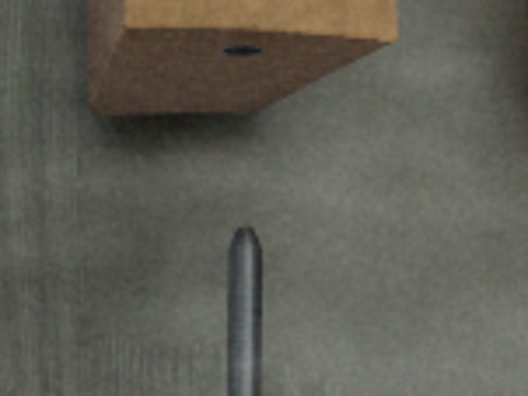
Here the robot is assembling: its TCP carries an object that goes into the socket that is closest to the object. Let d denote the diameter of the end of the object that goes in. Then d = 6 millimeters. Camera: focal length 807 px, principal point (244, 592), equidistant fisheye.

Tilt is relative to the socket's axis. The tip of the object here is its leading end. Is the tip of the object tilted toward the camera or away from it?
away
